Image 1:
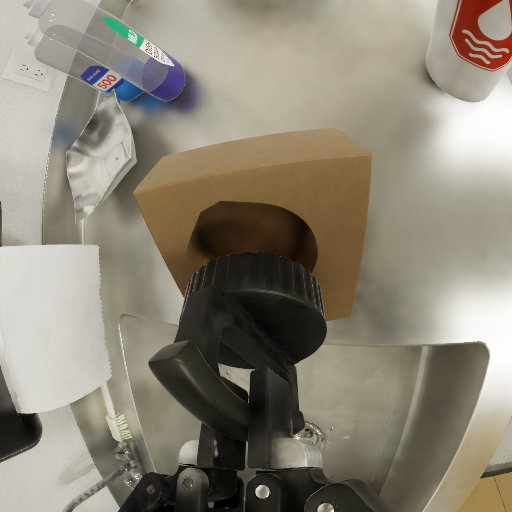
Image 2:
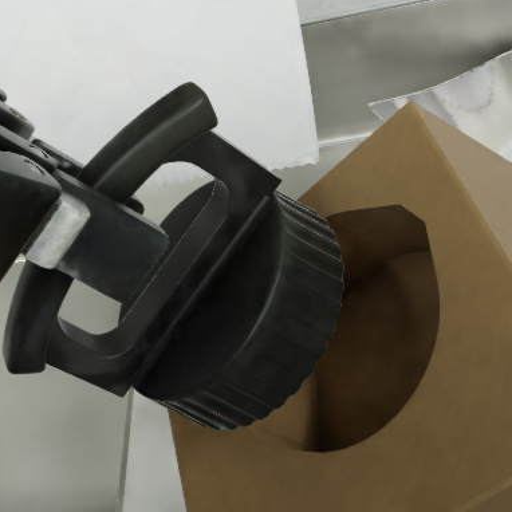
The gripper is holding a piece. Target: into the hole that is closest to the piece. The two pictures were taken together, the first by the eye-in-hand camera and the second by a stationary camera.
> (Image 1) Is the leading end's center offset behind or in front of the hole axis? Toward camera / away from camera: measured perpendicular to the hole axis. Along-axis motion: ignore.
Behind
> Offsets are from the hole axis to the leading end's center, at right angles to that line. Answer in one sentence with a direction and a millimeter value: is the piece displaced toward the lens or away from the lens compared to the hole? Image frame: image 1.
It is displaced 9.4 mm away from the lens.
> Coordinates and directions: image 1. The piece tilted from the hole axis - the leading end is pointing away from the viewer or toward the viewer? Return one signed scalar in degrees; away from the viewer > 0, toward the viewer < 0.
0
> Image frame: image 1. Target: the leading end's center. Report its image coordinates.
(253, 303)
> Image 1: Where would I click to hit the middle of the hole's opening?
(253, 261)
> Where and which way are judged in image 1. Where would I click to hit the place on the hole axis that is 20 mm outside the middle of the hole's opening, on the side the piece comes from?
(254, 288)
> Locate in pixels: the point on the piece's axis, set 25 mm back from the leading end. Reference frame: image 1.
(251, 346)
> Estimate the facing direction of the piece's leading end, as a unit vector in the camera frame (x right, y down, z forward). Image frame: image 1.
[0.04, -0.64, 0.77]
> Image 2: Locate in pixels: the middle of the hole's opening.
(329, 326)
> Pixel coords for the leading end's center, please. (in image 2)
(249, 312)
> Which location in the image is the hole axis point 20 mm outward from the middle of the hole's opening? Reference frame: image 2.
(278, 301)
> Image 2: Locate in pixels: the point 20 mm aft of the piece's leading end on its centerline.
(196, 283)
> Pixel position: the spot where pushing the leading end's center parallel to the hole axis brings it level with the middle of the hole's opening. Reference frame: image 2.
(305, 338)
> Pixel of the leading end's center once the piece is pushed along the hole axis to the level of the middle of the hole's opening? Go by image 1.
(252, 273)
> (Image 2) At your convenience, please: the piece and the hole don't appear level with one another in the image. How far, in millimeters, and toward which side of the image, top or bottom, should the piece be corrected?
Toward the top, 6.4 mm
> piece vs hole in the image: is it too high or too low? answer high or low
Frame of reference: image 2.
low
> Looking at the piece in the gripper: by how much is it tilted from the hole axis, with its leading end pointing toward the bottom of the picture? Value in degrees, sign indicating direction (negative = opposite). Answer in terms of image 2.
3
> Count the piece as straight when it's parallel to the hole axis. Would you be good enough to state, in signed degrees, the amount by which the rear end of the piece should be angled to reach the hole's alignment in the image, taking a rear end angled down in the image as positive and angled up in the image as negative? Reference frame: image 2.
+3°
